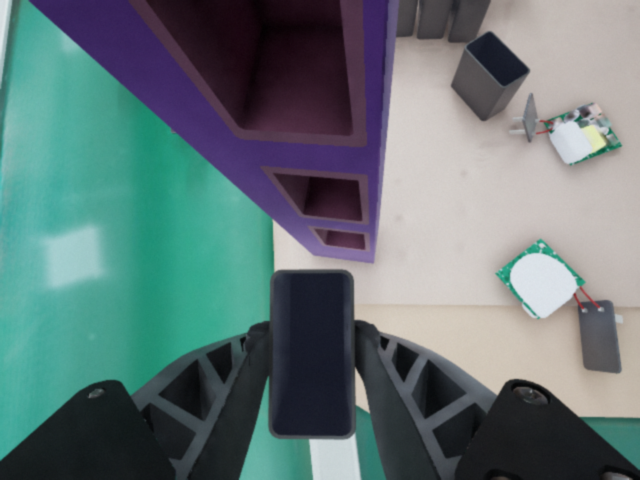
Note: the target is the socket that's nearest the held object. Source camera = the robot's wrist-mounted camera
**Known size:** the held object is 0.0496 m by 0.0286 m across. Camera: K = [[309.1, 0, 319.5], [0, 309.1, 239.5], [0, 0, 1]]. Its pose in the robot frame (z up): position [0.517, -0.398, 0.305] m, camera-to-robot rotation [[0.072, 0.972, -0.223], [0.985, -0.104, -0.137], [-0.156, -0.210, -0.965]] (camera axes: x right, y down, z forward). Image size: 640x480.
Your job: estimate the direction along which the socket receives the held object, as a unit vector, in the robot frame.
[-0.97, 0.23, 0.00]
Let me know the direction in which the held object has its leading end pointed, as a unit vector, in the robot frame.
[-0.99, 0.09, 0.11]
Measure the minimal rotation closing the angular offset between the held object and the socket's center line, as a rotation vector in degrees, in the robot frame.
[-2, -6, -8]
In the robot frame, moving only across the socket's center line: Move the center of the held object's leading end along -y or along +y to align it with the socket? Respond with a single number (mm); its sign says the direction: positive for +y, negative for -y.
0.2
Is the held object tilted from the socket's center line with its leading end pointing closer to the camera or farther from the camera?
Closer
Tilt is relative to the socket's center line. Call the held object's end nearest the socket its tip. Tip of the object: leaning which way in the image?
Left
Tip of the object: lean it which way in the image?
Right
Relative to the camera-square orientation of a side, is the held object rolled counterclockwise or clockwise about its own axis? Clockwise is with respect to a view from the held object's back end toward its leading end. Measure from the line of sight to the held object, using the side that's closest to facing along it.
Counterclockwise
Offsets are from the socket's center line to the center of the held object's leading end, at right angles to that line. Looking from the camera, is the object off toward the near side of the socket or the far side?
Far side
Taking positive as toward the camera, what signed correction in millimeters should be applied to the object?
+3.3 mm
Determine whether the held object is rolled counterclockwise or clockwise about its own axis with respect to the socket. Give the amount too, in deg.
Clockwise, 8°
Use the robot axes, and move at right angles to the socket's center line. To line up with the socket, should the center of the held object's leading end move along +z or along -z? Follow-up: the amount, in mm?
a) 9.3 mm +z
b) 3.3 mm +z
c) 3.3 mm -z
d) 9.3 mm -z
b
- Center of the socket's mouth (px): (325, 201)
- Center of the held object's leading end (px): (314, 269)
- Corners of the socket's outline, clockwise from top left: (272, 173), (358, 180), (362, 221), (303, 214)
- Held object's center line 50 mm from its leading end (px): (315, 394)
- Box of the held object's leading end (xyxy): [272, 269, 351, 270]
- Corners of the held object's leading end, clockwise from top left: (272, 269), (351, 269), (343, 269), (290, 270)
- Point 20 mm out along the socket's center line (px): (317, 246)
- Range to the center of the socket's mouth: 13.3 cm
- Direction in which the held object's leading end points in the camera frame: [0.00, -0.99, 0.10]
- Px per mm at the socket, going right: 2.3
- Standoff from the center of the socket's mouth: 29.2 mm
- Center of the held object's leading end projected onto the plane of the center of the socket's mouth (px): (325, 203)
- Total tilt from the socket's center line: 11°
